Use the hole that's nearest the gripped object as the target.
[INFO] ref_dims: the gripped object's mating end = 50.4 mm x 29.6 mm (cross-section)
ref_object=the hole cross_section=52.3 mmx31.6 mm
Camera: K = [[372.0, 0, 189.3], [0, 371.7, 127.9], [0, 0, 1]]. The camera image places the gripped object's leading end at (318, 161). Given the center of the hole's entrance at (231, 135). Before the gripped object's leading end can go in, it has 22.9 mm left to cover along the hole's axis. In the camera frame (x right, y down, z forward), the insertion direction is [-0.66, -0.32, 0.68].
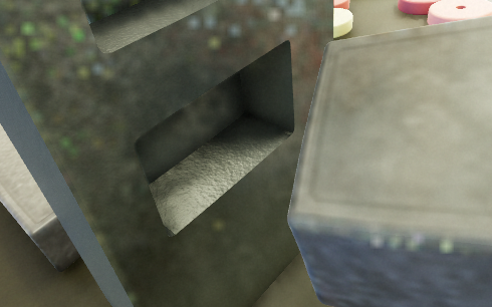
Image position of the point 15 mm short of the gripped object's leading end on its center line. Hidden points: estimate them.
(398, 161)
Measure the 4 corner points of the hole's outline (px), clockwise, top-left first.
(131, 141), (290, 36), (295, 132), (168, 241)
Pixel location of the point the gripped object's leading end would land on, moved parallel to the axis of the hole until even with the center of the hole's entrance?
(239, 127)
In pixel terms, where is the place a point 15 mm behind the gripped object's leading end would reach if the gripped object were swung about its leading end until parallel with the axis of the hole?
(390, 191)
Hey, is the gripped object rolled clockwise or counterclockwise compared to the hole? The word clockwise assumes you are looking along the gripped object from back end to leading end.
Counterclockwise
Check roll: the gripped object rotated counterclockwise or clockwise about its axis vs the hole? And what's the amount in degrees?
10° counterclockwise
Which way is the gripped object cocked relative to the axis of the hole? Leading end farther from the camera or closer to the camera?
Closer
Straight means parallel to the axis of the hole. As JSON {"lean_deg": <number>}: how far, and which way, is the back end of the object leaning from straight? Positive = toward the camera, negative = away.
{"lean_deg": -9}
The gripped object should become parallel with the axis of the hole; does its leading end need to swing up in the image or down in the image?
Up
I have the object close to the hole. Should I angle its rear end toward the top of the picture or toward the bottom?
Bottom
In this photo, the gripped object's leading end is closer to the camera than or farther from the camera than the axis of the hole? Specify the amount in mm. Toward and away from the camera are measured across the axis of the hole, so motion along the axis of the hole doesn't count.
1.6 mm farther
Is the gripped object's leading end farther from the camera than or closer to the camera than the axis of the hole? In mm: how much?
1.6 mm farther
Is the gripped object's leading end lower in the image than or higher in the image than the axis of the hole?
Higher
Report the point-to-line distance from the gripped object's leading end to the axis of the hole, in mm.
3.1
